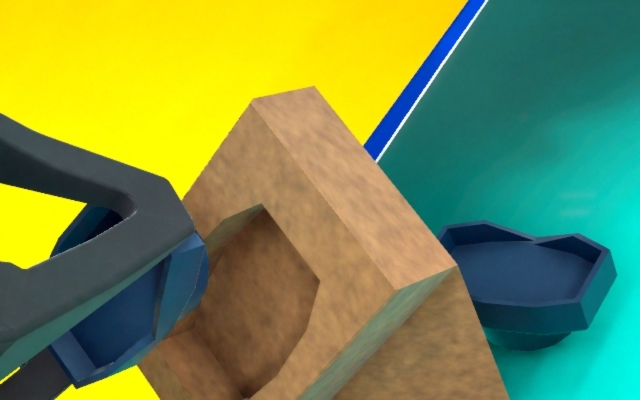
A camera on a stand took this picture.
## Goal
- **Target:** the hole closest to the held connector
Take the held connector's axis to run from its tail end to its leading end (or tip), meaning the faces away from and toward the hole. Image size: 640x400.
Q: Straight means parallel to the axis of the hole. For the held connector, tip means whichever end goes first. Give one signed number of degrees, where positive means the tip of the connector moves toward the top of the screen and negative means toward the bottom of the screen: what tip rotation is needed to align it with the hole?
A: -1.5
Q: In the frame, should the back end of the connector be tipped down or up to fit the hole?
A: up
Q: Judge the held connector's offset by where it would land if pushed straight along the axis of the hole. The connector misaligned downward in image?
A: No
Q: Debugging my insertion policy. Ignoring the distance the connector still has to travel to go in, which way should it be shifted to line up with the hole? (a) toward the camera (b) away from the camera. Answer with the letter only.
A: a
